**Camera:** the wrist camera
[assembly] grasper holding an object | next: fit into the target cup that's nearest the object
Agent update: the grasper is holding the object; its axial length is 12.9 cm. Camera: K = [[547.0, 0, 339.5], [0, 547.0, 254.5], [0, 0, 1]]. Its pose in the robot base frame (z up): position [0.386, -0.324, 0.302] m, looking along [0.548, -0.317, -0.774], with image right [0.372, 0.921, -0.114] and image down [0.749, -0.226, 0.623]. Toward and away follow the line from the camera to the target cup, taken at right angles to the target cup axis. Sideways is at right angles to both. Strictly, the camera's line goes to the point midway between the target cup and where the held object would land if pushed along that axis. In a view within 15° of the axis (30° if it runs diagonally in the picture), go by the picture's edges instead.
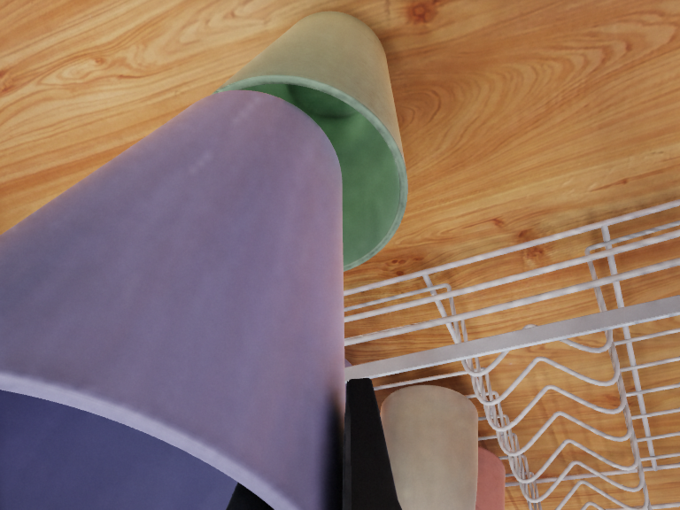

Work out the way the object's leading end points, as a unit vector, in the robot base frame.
[0.04, -0.03, -1.00]

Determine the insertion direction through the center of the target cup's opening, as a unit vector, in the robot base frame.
[0.00, 0.00, -1.00]

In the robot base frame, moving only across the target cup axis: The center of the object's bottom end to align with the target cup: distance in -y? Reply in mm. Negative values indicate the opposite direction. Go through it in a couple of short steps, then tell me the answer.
Move right ≈ 13.6 mm, along [0.70, 0.71, 0.00]
Move away from the camera ≈ 8.9 mm, along [0.71, -0.70, 0.00]
y: 13.6 × 0.71 + 8.9 × -0.7 = 3.4 mm
So: -3.4

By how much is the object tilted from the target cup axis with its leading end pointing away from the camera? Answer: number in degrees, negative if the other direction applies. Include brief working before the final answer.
If it were straight, the object would be seen about 34° from end-on
It's seen about 31° from end-on
Its tail end leans 34 - 31 = 3° toward the camera, so its leading end points away from the camera
So: 3

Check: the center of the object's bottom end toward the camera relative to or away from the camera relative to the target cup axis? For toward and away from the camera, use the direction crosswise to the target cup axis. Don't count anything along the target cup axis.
Toward

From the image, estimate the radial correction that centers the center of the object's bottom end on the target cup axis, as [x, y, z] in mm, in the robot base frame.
[15.9, 3.4, 0.0]

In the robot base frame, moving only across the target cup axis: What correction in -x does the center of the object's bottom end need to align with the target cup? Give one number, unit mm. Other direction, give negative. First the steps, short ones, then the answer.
Move right ≈ 13.6 mm, along [0.70, 0.71, 0.00]
Move away from the camera ≈ 8.9 mm, along [0.71, -0.70, 0.00]
x: 13.6 × 0.7 + 8.9 × 0.71 = 15.8 mm
So: -15.8

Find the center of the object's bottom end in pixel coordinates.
(254,175)

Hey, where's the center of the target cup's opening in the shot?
(289,190)

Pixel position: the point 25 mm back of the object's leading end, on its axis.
(235,213)

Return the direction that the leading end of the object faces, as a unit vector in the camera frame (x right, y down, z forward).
[0.10, -0.58, 0.81]

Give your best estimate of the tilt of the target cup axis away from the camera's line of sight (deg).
34°

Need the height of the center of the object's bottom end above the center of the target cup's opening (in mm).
13.2 mm

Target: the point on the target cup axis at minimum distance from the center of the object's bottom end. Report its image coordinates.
(282,209)

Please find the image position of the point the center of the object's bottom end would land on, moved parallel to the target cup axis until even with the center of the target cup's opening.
(262,156)
